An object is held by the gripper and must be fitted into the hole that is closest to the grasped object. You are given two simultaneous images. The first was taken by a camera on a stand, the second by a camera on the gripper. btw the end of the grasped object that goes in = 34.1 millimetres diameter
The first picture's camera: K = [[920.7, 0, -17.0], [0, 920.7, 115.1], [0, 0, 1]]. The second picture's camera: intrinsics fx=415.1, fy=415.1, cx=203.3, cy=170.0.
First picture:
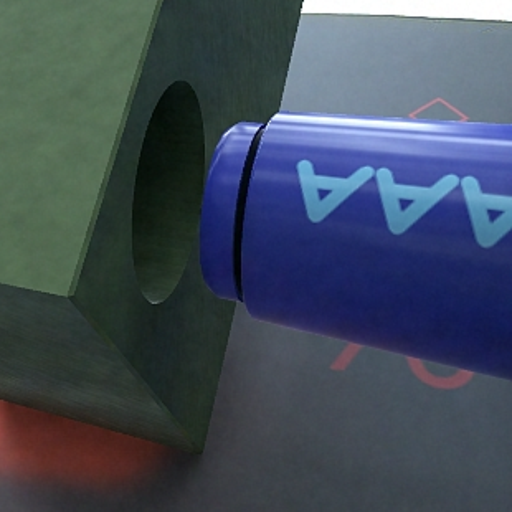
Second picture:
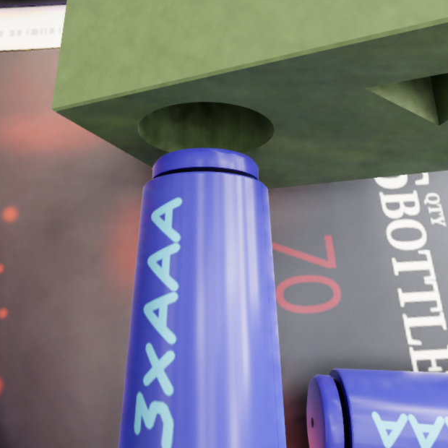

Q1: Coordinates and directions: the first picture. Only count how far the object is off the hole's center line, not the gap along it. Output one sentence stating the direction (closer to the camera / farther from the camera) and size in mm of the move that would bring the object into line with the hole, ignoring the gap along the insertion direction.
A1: Move it 1 mm closer to the camera.
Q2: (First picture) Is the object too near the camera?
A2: No
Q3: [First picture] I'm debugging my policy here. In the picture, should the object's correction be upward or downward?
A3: Upward
